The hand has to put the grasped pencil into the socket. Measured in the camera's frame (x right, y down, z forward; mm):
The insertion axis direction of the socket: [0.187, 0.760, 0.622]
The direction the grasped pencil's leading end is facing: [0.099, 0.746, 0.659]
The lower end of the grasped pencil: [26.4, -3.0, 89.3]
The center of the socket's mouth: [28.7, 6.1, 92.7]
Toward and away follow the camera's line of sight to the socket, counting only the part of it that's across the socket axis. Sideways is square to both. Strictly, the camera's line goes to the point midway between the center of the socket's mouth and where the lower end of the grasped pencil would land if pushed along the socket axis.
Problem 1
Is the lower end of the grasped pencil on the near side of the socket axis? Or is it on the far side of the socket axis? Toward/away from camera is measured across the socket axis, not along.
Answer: far side

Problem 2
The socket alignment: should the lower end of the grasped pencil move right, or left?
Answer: right

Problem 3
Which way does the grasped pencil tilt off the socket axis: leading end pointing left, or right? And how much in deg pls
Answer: left, 5°

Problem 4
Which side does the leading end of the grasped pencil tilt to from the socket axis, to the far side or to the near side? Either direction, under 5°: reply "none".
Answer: none
